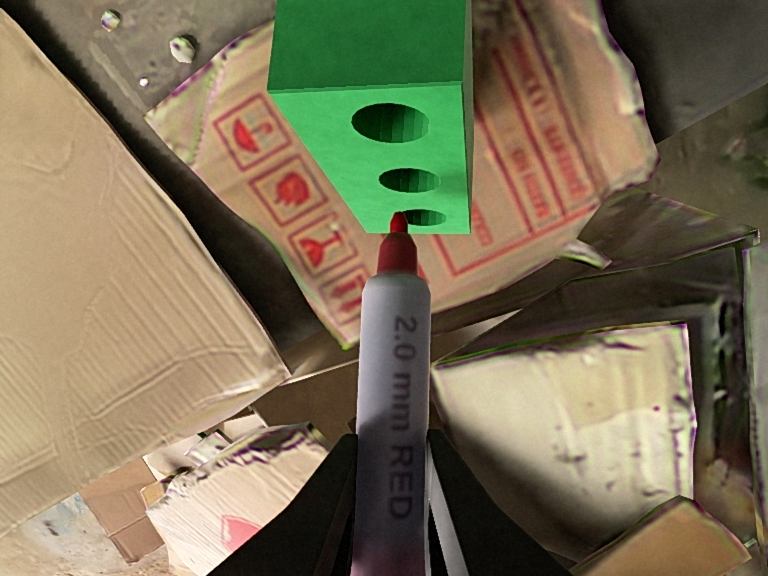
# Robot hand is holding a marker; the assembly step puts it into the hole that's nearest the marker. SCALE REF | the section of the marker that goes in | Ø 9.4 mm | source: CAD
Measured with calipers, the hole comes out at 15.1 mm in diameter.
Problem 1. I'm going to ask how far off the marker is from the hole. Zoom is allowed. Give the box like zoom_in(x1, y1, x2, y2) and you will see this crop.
zoom_in(250, 90, 480, 320)
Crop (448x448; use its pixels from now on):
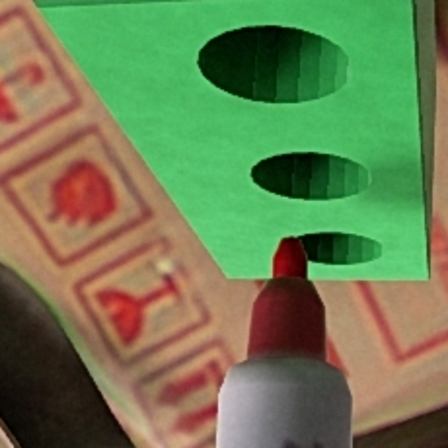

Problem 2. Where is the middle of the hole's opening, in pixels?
(310, 177)

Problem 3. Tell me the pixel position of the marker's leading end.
(290, 236)

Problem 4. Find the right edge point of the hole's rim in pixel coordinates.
(372, 180)

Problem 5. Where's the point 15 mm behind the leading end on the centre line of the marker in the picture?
(287, 355)

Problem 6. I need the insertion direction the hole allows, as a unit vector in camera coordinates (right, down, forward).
[0.06, -0.98, 0.19]

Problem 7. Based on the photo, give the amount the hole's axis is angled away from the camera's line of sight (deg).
67

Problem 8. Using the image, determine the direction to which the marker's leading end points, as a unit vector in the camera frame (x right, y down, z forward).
[0.04, -0.98, 0.17]

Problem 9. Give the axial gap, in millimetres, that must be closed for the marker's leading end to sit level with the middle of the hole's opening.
7.8 mm

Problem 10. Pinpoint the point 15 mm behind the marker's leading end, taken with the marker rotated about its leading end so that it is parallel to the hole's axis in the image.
(283, 354)

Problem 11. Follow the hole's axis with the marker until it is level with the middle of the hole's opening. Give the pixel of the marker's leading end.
(294, 176)
